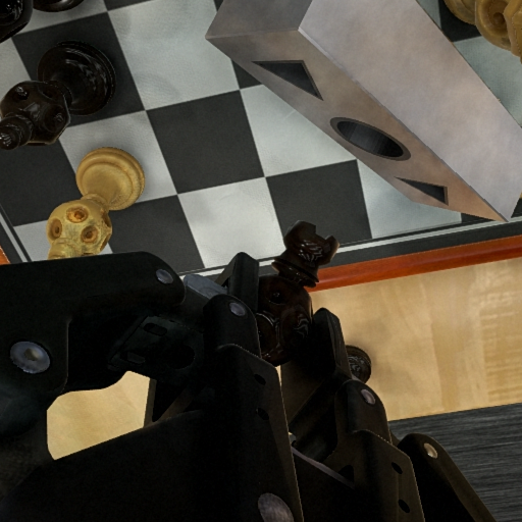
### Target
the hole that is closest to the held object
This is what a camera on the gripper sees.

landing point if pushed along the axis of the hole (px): (359,140)
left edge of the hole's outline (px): (336,124)
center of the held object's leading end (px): (316,232)
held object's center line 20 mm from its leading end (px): (286,289)
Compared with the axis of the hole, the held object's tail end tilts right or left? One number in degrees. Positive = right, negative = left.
-2
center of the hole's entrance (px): (369,139)
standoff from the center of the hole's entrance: 32 mm
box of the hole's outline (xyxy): [336, 121, 403, 157]
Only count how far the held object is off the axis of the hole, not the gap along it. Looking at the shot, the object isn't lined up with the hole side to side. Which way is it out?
Left
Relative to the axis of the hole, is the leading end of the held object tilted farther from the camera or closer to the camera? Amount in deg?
9 deg farther
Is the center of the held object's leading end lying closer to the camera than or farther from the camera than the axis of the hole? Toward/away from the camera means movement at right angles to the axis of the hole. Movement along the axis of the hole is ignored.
farther
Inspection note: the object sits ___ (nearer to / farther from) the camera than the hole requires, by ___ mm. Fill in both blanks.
Farther from, 5 mm
